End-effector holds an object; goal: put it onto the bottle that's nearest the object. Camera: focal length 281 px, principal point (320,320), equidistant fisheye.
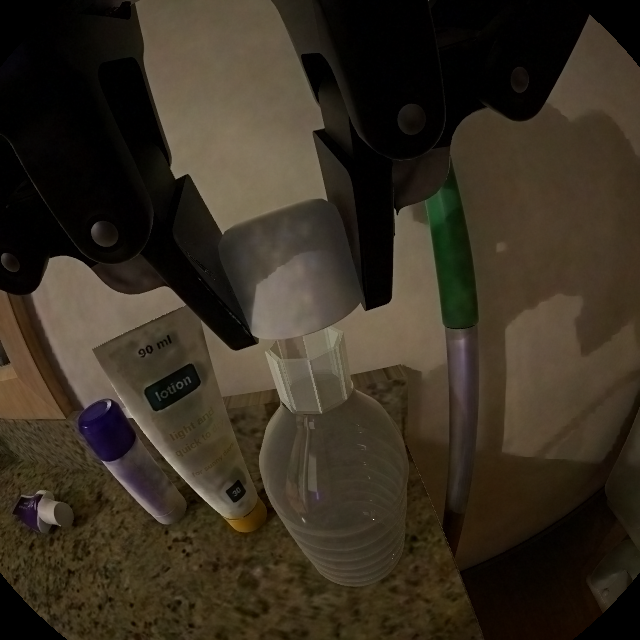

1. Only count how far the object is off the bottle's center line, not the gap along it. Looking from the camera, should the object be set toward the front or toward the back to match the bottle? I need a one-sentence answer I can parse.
It should be set toward the back.
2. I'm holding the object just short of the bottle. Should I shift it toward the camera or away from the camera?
I should shift it away from the camera.
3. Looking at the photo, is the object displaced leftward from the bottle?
No
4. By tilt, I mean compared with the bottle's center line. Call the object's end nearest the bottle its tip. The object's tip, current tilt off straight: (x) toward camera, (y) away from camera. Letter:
y
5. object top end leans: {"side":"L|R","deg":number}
{"side":"L","deg":7}
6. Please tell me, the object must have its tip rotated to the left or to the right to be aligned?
To the left.
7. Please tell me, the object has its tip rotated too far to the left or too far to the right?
Too far to the right.
